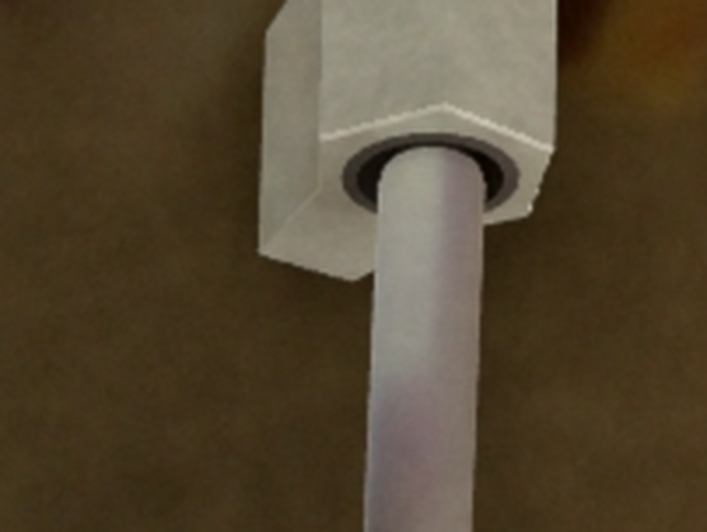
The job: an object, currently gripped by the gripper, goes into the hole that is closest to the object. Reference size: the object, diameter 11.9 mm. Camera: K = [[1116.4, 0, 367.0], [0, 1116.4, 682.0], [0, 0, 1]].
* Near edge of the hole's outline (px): [431, 141]
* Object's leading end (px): [432, 170]

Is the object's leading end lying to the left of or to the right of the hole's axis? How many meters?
0.0002 m right

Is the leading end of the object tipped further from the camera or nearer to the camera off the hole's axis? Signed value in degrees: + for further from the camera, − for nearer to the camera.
4.6
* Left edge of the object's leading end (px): [381, 169]
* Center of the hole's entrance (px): [430, 181]
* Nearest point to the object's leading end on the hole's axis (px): [430, 185]
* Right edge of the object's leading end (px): [483, 171]
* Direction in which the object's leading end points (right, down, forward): [0.05, -0.99, 0.14]
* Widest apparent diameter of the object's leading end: 101 px
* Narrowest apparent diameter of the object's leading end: 60 px

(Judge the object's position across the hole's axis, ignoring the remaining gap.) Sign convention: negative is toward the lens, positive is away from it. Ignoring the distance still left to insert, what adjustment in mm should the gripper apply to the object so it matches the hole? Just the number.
3.2
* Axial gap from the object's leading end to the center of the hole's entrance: 0.0004 m
